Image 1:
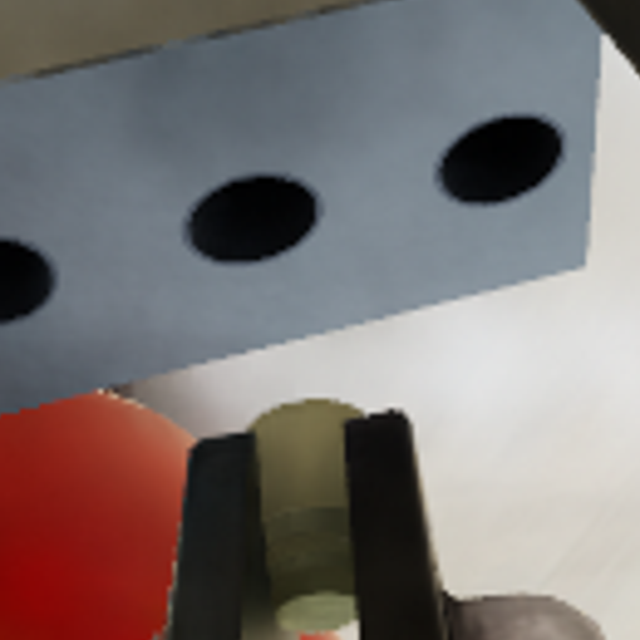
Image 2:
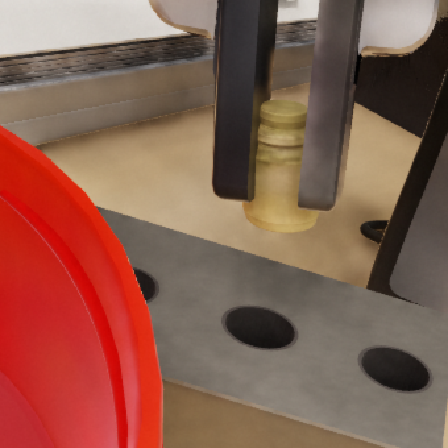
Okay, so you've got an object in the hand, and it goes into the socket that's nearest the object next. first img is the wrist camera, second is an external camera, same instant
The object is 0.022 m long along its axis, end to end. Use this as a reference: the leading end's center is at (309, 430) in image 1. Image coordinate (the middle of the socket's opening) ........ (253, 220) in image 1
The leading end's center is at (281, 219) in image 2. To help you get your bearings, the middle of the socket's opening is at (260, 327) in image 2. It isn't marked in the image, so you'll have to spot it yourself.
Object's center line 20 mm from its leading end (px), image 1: (319, 597)
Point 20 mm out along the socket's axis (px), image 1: (290, 346)
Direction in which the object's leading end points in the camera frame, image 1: [-0.08, -0.72, 0.69]
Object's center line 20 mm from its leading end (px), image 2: (284, 117)
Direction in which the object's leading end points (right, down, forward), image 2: [-0.08, 0.83, 0.54]
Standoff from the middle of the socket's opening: 29 mm
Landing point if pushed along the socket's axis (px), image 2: (254, 335)
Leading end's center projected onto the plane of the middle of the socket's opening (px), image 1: (253, 240)

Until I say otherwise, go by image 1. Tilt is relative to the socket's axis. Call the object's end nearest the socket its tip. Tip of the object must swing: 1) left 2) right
1

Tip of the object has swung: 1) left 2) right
2

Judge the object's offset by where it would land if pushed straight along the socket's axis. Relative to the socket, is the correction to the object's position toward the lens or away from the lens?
Toward the lens

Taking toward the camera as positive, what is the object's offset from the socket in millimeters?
-3 mm

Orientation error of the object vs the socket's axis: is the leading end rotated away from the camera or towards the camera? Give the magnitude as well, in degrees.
Away, 3 deg

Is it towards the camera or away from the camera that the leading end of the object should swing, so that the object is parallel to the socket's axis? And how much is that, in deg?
Towards, 3 deg

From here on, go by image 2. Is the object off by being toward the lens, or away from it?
Toward the lens, 3 mm.

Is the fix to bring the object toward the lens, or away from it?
Away from the lens, 3 mm.

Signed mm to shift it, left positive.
-1 mm

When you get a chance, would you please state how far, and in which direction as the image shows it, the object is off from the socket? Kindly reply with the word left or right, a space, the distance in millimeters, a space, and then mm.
left 1 mm
